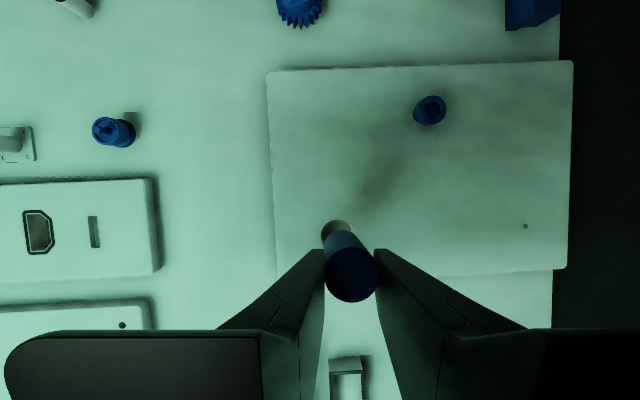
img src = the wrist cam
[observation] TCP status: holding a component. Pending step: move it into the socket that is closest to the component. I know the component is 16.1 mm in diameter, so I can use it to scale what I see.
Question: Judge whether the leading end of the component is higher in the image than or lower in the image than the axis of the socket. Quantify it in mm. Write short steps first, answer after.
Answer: Leading end at (342, 248), socket at (337, 236)
Gap along the axis ≈ 24.8 mm
Pushed straight in, it lands at (337, 236)
Its miss has a component of 0.2 px toward the bottom of the picture
Scale that way ≈ 1.96 px/mm
Offset = 0.2 / 1.96 = 0.1 mm
Answer: 0.1 mm lower
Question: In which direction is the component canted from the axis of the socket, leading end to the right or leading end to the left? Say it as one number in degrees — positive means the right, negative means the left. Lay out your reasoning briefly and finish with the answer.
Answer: Leading end at (342, 248)
30 mm back along its center line: (347, 262)
If it were straight, that would be at (350, 269)
The difference has a component of 3.2 px to the left
At about 2.9 px/mm, that's 3.2 / 2.9 = 1.1 mm
Its back end leans asin(1.1 / 30) = 2° that way, so its leading end points to the right
Answer: +2
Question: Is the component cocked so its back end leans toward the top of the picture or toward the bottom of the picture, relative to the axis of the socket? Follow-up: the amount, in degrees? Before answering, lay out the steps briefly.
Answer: Leading end at (342, 248)
30 mm back along its center line: (347, 262)
If it were straight, that would be at (350, 269)
The difference has a component of 7.5 px toward the top of the picture
At about 2.84 px/mm, that's 7.5 / 2.84 = 2.6 mm
Its back end leans asin(2.6 / 30) = 5° that way, so its leading end points toward the bottom of the picture
Answer: 5 degrees up
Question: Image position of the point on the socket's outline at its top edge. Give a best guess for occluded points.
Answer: (337, 219)
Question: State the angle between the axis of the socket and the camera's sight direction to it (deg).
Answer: 13
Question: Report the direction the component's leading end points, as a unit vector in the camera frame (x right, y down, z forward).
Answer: [0.01, -0.02, 1.00]
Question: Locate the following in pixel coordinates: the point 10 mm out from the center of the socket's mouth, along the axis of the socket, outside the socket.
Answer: (339, 240)
